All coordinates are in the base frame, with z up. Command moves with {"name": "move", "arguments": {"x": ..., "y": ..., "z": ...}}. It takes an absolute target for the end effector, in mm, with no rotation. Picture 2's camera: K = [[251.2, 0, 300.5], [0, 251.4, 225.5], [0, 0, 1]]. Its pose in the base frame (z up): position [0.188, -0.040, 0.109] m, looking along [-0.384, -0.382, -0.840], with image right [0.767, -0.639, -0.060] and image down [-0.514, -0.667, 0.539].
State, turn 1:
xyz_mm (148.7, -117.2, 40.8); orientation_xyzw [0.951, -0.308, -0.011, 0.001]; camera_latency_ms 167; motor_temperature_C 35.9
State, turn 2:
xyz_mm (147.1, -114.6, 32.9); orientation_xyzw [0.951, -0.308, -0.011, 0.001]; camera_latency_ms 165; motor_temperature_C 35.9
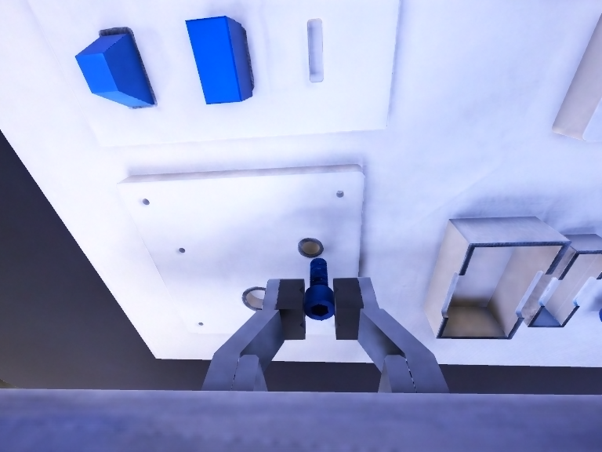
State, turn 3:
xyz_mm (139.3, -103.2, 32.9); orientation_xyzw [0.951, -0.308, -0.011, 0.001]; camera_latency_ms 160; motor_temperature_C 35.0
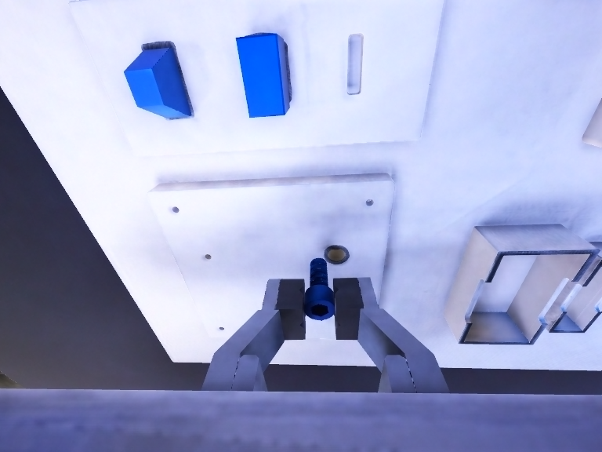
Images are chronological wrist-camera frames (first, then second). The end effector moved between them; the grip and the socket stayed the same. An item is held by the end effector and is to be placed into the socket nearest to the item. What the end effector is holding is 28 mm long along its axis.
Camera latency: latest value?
160 ms
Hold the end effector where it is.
{"name": "move", "arguments": {"x": 139.3, "y": -103.2, "z": 32.9}}
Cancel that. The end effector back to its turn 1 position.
{"name": "move", "arguments": {"x": 148.7, "y": -117.2, "z": 40.8}}
